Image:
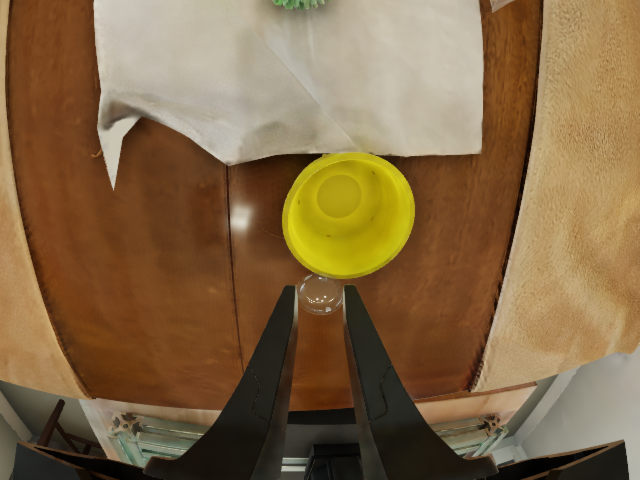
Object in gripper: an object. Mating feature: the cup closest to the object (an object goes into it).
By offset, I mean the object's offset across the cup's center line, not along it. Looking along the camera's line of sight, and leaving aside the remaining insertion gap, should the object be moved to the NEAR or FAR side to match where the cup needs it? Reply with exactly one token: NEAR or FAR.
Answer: NEAR
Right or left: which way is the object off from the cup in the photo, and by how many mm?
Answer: Left, 20.9 mm
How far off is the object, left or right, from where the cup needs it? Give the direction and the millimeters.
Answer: 20.9 mm left
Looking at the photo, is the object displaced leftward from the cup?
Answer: Yes
